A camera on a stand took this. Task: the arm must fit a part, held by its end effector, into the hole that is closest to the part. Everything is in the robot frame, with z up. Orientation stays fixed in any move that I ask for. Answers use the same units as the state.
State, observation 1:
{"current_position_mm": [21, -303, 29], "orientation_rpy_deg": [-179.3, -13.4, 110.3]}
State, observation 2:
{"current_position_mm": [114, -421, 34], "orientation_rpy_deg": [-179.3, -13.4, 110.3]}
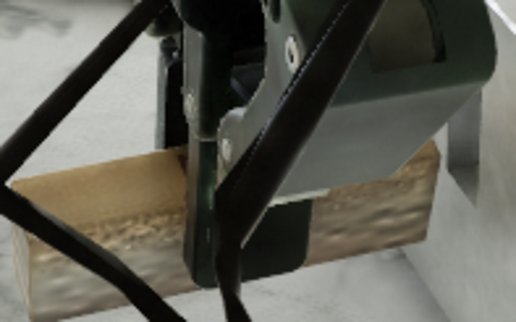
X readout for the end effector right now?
114
